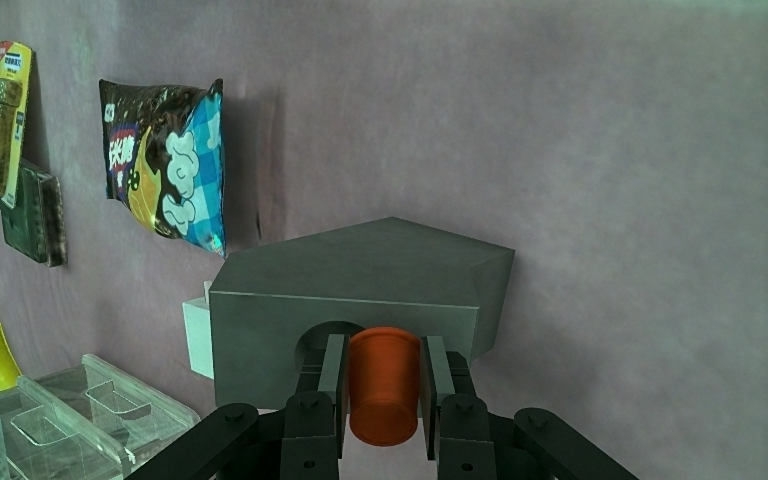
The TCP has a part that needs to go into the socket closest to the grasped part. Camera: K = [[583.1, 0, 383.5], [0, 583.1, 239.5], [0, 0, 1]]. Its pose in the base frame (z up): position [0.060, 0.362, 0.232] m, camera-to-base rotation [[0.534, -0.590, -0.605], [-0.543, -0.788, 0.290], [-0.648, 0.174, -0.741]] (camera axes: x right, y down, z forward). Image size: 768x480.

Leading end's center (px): (384, 359)
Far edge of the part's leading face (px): (381, 390)
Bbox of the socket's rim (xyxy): [294, 320, 383, 395]
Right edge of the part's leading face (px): (428, 362)
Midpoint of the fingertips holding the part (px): (384, 370)
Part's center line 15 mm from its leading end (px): (384, 391)
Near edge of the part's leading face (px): (387, 325)
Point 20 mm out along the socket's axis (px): (334, 394)
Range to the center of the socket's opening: 21.9 cm
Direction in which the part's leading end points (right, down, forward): [0.01, -0.54, 0.84]
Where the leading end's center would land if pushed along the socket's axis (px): (384, 347)

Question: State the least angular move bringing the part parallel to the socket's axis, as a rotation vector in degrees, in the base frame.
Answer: [-4, 5, 6]

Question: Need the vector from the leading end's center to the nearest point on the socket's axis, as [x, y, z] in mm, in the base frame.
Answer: [-13.0, 6.2, 10.1]

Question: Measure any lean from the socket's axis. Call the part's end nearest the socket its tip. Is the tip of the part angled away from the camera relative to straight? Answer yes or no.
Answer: no

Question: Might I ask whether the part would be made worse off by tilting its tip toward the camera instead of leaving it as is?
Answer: Yes

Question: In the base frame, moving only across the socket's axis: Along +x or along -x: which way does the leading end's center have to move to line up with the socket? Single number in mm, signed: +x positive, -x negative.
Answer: -13

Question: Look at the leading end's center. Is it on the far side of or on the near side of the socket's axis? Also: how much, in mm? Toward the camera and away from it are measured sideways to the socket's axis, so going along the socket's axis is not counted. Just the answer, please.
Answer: Near side, 6 mm

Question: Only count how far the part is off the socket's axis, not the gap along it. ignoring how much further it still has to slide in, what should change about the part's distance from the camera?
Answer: make it farther
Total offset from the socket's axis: 18 mm
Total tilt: 8.6°
